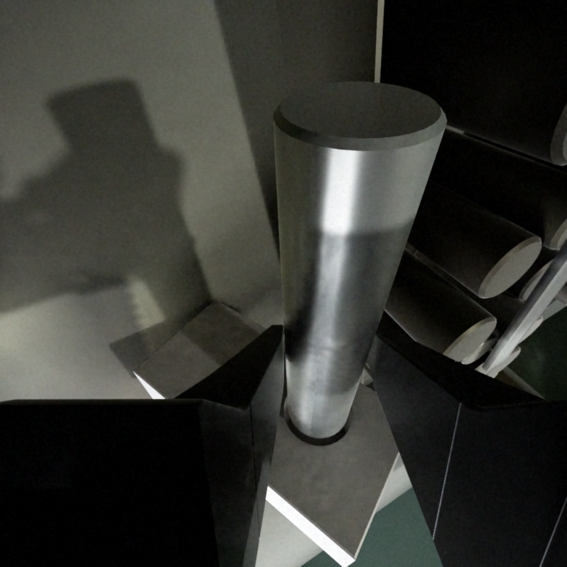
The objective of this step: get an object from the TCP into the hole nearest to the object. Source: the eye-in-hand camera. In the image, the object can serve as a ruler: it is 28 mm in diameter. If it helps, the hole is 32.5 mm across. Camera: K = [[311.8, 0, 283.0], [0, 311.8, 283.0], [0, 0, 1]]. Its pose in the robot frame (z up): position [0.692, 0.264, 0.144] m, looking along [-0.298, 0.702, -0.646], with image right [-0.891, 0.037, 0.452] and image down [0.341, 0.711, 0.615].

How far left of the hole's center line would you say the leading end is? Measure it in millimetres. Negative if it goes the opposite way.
0
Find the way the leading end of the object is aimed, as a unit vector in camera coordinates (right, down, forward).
[0.03, 0.67, 0.74]
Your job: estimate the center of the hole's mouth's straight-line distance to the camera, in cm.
16.1 cm
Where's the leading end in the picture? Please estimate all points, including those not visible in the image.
[317, 407]
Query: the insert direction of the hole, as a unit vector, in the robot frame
[0.00, 1.00, 0.00]
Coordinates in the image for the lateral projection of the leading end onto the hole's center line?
[318, 407]
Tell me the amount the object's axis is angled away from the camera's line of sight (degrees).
21°
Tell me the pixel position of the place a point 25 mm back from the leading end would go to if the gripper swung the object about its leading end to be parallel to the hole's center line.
[320, 381]
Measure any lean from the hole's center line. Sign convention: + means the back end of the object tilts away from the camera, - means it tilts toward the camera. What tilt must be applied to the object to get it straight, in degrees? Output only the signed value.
+3
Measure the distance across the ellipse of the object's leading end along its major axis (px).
62 px
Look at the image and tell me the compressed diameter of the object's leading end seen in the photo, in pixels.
58 px
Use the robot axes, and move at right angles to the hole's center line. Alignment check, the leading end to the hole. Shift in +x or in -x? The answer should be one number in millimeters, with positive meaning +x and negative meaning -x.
0
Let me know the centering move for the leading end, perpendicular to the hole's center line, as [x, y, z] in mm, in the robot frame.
[0.1, 0.0, 0.3]
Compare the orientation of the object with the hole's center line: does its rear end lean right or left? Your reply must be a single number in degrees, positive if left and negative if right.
-1
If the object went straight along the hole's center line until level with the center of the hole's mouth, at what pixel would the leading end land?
[317, 408]
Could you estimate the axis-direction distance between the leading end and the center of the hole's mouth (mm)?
1 mm
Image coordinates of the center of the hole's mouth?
[317, 409]
